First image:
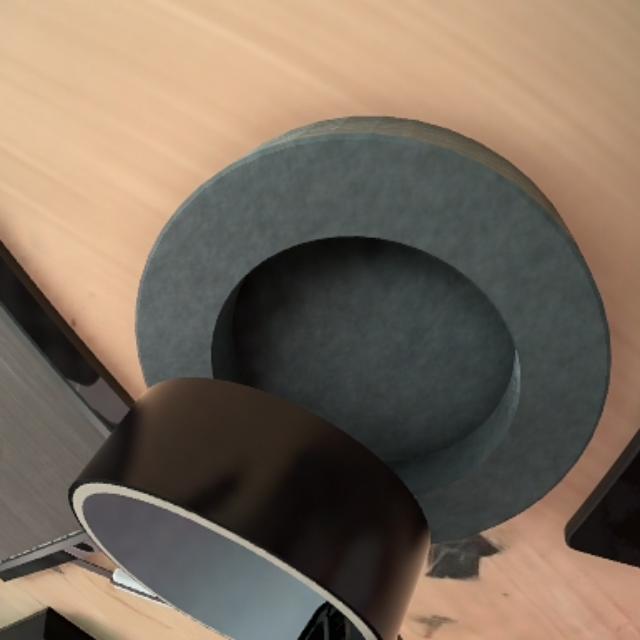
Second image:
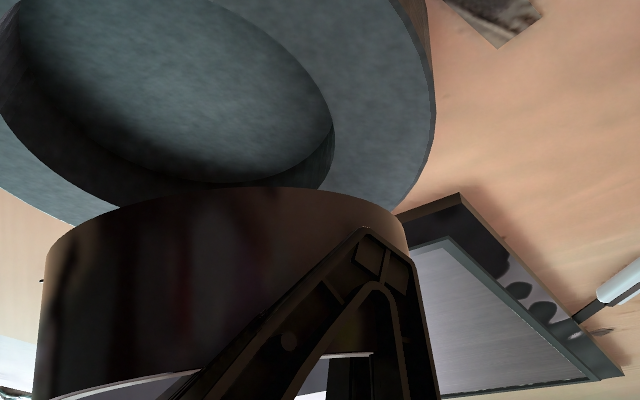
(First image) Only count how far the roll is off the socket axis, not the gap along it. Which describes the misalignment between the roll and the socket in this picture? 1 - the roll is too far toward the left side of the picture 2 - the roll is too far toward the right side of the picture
1
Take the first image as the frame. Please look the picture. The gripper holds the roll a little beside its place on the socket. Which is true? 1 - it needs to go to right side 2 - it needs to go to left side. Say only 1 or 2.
1
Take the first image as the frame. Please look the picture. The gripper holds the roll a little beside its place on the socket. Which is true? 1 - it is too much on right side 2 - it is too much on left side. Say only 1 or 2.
2
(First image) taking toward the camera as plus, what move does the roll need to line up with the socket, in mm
+23 mm
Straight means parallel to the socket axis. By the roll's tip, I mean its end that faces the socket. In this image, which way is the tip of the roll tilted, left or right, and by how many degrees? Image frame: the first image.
Right, 8 degrees
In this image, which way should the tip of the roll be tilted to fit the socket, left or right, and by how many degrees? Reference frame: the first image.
Left, 8 degrees
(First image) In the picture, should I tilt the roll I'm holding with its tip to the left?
Yes
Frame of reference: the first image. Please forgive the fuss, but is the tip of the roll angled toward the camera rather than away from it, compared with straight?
Yes
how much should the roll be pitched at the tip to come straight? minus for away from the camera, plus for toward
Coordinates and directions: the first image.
-14°
